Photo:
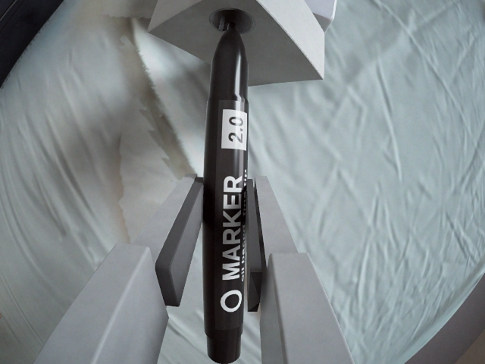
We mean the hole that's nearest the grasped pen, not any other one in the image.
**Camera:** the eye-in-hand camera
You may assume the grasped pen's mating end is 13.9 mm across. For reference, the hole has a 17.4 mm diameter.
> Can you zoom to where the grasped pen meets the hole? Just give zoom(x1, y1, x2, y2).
zoom(120, 0, 290, 170)
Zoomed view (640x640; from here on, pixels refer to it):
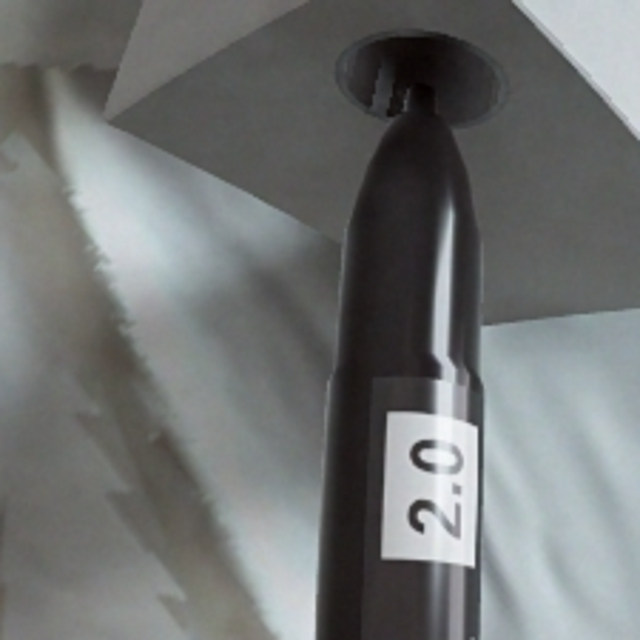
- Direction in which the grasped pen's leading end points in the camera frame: [0.02, -1.00, 0.03]
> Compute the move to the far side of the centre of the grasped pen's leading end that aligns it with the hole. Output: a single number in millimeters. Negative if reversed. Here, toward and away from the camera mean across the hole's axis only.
0.4
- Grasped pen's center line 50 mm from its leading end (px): [401, 512]
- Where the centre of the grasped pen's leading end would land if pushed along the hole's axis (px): [422, 81]
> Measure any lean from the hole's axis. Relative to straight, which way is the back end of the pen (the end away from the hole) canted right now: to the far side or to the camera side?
Camera side
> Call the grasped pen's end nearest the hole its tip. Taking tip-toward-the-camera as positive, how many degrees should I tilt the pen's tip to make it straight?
5 degrees
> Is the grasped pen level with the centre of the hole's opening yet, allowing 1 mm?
Yes
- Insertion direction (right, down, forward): [0.13, -0.99, -0.04]
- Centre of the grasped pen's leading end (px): [422, 83]
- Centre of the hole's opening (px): [421, 83]
